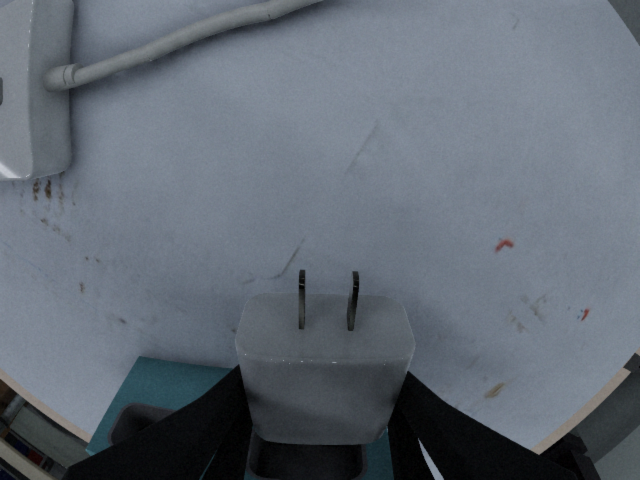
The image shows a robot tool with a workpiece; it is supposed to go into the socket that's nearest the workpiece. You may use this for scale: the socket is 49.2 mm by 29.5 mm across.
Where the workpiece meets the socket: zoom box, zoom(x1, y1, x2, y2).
zoom(240, 180, 540, 480)
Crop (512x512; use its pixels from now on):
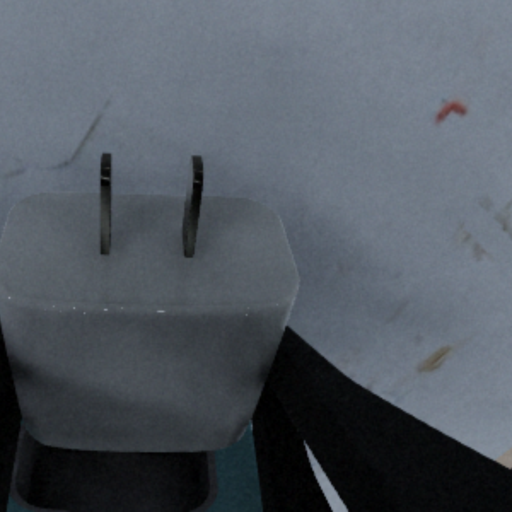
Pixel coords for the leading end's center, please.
(135, 401)
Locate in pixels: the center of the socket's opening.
(113, 464)
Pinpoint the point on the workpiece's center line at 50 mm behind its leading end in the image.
(147, 236)
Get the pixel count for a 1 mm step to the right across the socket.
3.9
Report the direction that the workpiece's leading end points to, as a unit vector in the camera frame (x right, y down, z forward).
[-0.04, 0.88, 0.46]
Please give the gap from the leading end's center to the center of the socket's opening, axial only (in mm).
30.8 mm
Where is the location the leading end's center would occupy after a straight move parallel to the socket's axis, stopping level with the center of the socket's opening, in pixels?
(134, 465)
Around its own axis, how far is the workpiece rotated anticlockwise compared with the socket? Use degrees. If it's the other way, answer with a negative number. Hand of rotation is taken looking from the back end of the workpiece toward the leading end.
1
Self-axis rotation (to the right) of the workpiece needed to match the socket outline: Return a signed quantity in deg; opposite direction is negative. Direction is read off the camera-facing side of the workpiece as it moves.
-1
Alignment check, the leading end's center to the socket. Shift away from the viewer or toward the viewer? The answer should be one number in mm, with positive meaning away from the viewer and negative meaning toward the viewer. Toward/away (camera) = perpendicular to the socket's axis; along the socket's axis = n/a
0.1
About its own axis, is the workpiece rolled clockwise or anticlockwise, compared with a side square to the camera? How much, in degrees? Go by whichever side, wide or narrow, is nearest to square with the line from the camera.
anticlockwise, 3°
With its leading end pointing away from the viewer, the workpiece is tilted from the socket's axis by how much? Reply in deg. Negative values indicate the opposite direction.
4
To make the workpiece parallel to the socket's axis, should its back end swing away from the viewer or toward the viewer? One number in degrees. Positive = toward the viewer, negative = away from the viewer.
-4
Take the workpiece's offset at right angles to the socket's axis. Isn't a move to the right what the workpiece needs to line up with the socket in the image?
No
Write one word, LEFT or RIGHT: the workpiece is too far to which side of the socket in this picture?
RIGHT
